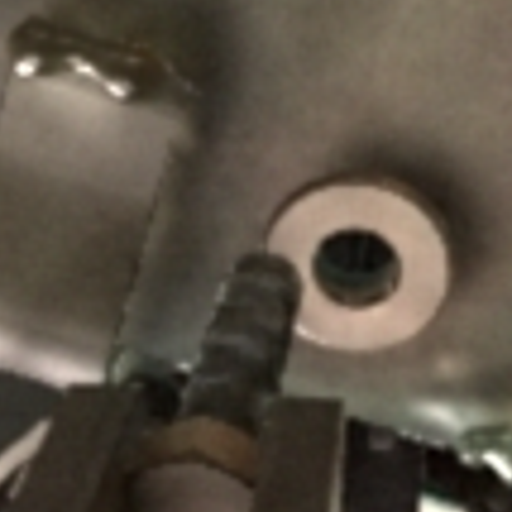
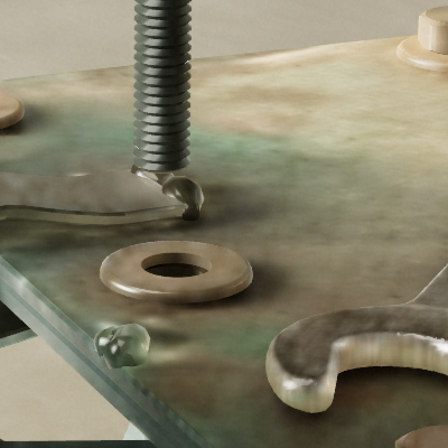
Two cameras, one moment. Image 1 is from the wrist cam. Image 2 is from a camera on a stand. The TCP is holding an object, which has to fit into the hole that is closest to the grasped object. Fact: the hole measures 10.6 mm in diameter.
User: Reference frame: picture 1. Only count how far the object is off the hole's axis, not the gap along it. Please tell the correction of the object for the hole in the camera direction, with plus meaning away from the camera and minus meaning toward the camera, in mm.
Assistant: +1.8 mm
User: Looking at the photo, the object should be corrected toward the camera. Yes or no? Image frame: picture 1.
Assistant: No
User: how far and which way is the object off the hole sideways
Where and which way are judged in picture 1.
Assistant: 9.8 mm left
